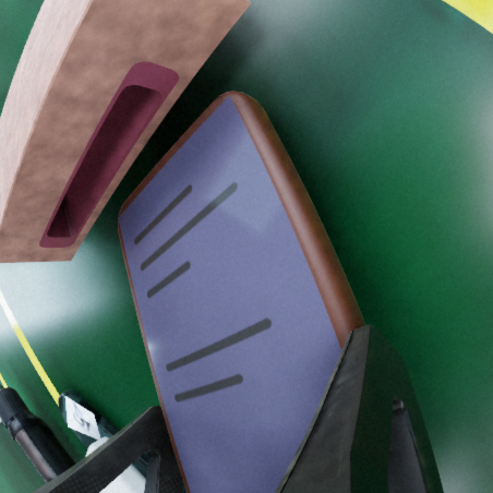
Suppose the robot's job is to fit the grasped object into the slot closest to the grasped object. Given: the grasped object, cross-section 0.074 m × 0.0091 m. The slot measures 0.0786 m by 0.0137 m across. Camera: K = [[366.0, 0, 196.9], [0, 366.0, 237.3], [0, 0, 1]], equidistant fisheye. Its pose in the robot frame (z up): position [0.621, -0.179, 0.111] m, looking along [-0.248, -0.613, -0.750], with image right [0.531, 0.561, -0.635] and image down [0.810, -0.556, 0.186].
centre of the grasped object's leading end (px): (172, 156)
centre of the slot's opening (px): (93, 175)
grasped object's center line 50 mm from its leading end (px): (215, 292)
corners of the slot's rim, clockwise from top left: (126, 82), (165, 93), (74, 237), (45, 237)
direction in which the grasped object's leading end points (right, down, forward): [-0.28, -0.87, 0.41]
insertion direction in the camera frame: [-0.37, -0.83, 0.41]
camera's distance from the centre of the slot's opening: 13.2 cm
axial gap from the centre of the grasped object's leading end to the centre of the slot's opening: 6.2 mm
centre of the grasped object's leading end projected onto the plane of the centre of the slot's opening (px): (166, 144)
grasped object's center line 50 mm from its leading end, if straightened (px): (232, 286)

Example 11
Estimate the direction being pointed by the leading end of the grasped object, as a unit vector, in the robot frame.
[-0.95, 0.08, -0.29]

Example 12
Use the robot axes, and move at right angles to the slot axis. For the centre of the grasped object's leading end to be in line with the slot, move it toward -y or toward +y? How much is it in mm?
-y, 19.7 mm

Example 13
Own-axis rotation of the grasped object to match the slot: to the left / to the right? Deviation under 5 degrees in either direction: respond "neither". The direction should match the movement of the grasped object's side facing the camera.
neither

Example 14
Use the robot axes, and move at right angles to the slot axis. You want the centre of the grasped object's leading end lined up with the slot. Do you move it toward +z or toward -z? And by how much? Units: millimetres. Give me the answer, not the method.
+z, 19.3 mm

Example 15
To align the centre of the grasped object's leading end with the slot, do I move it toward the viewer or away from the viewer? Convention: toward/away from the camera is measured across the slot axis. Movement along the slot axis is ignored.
away

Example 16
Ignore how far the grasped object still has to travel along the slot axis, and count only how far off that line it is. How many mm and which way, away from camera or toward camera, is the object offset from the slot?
1.6 mm toward the camera.

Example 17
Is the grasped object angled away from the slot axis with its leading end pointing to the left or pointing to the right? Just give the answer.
right
